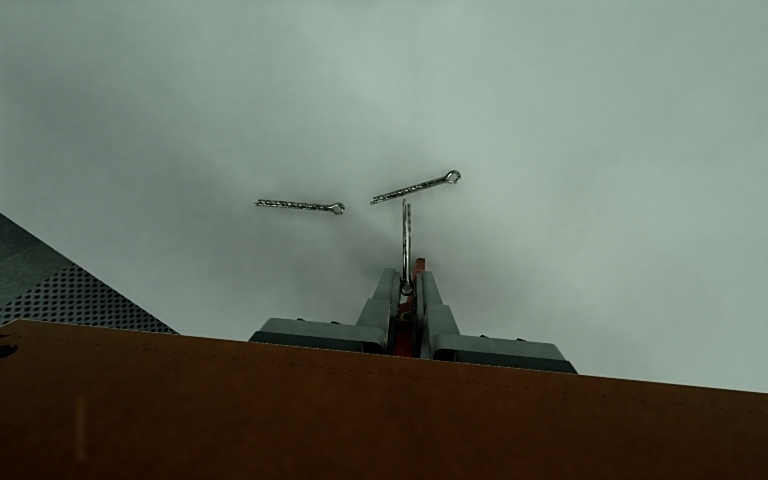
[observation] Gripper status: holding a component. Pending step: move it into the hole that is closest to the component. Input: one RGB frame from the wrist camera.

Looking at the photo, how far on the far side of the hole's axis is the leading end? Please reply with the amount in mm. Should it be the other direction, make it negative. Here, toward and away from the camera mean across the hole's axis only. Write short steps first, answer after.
Leading end at (406, 295), hole at (413, 315)
Gap along the axis ≈ 8.3 mm
Pushed straight in, it lands at (410, 313)
Its miss has a component of 2.5 px further from the camera
Scale that way ≈ 1.14 px/mm
Offset = 2.5 / 1.14 = 2.2 mm
So: 2.2
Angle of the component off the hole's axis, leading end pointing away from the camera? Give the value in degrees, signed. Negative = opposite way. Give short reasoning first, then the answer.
Leading end at (406, 295)
30 mm back along its center line: (406, 225)
If it were straight, that would be at (394, 226)
The difference has a component of 0.2 px nearer to the camera
At about 0.59 px/mm, that's 0.2 / 0.59 = 0.3 mm
Its rear end leans asin(0.3 / 30) = 1° that way, so its leading end points further from the camera
So: 1
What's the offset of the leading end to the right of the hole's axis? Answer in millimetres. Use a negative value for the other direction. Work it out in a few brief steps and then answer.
Leading end at (406, 295), hole at (413, 315)
Gap along the axis ≈ 8.3 mm
Pushed straight in, it lands at (410, 313)
Its miss has a component of 3.4 px to the left
Scale that way ≈ 2.39 px/mm
Offset = 3.4 / 2.39 = 1.4 mm
So: -1.4
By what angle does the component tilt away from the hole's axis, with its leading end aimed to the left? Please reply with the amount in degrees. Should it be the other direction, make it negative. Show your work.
Leading end at (406, 295)
30 mm back along its center line: (406, 225)
If it were straight, that would be at (394, 226)
The difference has a component of 12.5 px to the right
At about 2.55 px/mm, that's 12.5 / 2.55 = 4.9 mm
Its rear end leans asin(4.9 / 30) = 9° that way, so its leading end points to the left
So: 9
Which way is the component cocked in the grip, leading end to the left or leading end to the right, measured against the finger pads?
right
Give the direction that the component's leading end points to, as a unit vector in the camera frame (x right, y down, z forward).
[0.02, 0.96, 0.27]
